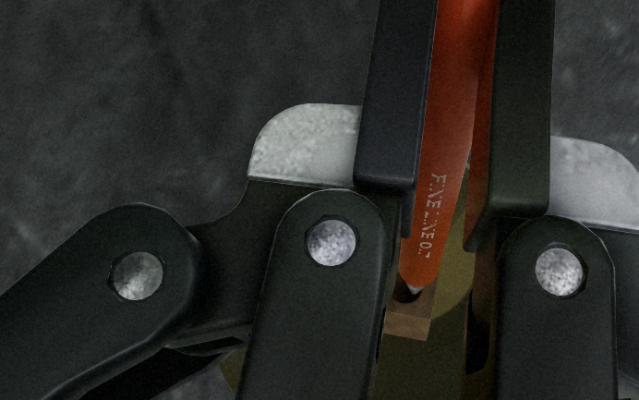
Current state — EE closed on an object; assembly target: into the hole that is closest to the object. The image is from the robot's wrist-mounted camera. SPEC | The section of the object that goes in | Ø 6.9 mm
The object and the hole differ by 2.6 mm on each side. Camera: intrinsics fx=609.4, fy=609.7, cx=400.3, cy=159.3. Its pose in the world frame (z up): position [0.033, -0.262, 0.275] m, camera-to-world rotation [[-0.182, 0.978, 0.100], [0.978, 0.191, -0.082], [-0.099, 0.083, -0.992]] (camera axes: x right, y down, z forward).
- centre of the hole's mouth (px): x=404, y=286
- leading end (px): x=414, y=292
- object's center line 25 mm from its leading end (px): x=418, y=265
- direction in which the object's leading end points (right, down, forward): [-0.04, 0.51, 0.86]
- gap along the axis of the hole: 1.1 mm
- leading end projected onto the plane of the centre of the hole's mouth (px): x=413, y=293
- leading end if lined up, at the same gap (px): x=404, y=285

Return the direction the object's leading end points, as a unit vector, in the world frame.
[0.59, -0.01, -0.80]

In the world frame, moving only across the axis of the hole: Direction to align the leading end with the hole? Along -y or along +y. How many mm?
3.5 mm -y

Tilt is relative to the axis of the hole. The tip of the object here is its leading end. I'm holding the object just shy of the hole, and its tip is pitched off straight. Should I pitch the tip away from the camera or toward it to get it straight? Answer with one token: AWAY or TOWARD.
TOWARD

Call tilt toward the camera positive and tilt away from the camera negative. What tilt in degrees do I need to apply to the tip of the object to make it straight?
+5°

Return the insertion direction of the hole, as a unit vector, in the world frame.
[0.66, 0.00, -0.75]

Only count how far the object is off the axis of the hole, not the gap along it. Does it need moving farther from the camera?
Yes.

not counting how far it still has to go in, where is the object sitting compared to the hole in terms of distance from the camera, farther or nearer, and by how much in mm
nearer, 2.2 mm

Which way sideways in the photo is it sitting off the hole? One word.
right

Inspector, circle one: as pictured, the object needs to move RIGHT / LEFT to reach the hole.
Left

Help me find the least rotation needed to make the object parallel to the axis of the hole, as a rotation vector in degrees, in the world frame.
[0, -5, 0]
